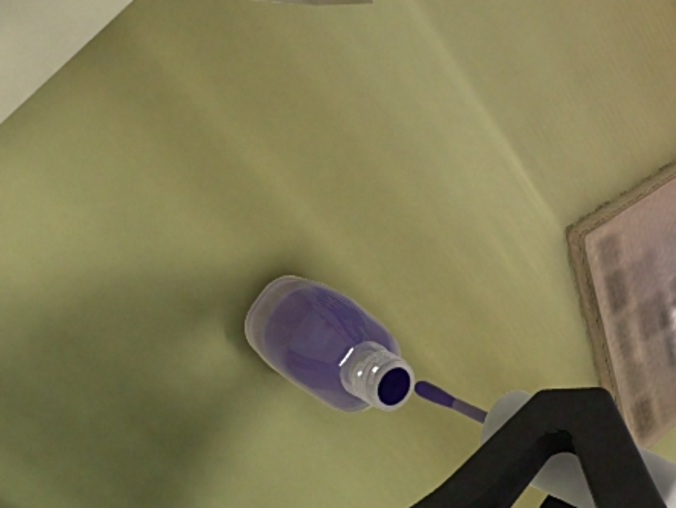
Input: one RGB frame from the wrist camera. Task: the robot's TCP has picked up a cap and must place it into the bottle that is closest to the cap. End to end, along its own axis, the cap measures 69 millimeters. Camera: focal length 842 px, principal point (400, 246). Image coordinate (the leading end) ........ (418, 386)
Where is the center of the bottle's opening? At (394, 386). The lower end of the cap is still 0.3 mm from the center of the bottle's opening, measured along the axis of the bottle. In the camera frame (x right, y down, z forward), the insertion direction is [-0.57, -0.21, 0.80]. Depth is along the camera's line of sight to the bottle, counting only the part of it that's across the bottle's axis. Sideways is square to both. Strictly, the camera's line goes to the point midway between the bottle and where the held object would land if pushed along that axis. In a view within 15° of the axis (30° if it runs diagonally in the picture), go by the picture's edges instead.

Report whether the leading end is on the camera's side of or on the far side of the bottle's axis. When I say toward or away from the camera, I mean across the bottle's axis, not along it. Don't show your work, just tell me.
far side

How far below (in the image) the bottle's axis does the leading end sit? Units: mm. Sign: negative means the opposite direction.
-3

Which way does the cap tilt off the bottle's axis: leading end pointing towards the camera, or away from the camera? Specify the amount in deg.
6 degrees towards

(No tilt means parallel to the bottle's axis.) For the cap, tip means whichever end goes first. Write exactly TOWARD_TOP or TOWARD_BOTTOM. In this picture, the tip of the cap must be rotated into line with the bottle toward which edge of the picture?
TOWARD_TOP

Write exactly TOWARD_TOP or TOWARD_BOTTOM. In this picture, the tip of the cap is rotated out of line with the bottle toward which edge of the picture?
TOWARD_BOTTOM
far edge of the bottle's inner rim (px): (407, 394)
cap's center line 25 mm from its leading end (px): (498, 424)
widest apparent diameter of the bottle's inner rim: 40 px
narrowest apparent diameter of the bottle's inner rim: 30 px
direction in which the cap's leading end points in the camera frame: [-0.66, -0.20, 0.72]
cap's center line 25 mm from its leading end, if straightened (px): (487, 427)
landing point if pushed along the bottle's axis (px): (417, 386)
